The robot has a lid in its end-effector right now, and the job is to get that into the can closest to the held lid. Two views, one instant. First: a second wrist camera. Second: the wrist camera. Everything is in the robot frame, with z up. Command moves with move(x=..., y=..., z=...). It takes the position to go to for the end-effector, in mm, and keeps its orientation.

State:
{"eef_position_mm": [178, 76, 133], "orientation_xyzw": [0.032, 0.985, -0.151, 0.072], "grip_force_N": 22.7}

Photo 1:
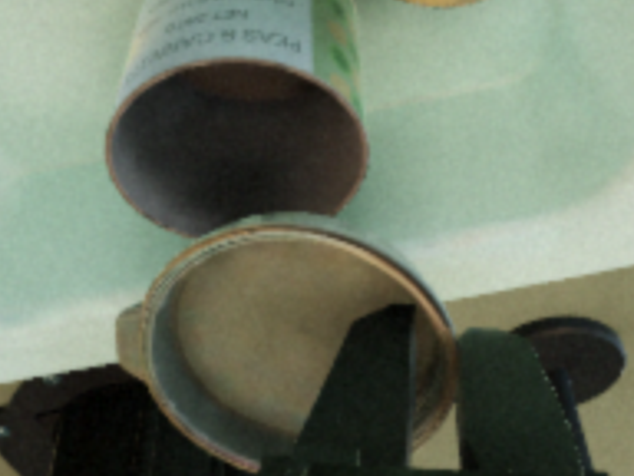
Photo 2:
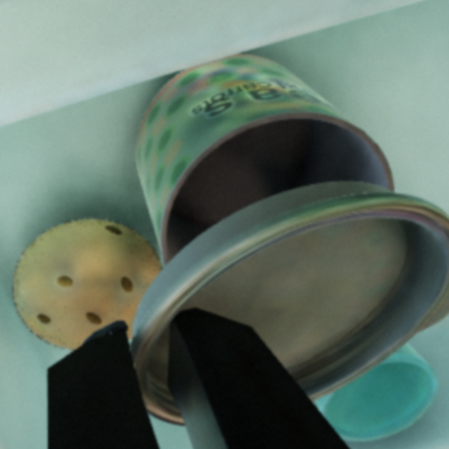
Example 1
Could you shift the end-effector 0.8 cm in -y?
move(x=178, y=68, z=133)
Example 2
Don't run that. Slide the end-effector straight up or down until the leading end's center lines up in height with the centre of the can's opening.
move(x=178, y=76, z=92)
